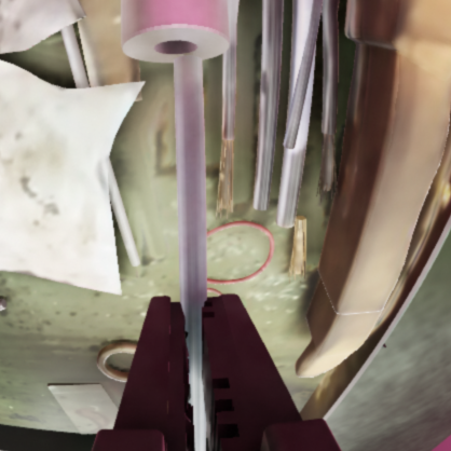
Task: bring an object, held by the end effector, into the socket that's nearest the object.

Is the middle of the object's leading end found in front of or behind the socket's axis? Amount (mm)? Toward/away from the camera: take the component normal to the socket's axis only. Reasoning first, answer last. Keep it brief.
Leading end at [187, 59], socket at [175, 47]
Gap along the axis ≈ 1.9 mm
Pushed straight in, it lands at [187, 50]
Its miss has a component of 3.0 px away from the viewer
Scale that way ≈ 1.89 px/mm
Offset = 3.0 / 1.89 = 1.6 mm
=> Behind, 1.6 mm
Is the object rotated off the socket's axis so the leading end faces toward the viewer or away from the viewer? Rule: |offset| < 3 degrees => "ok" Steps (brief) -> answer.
If it were straight, the object would be seen about 71° from end-on
It's seen about 70° from end-on
Its tail end leans 71 - 70 = 1° toward the viewer, so its leading end points away from the viewer
=> ok
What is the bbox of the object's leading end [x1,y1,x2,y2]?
[173, 55, 201, 64]
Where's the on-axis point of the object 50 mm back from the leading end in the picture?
[195, 330]
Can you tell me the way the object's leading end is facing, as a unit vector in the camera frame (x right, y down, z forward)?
[-0.03, -0.93, -0.36]
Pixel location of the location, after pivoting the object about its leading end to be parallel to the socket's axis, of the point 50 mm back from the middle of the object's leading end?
[195, 327]
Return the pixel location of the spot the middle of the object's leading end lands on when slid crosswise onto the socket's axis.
[176, 57]
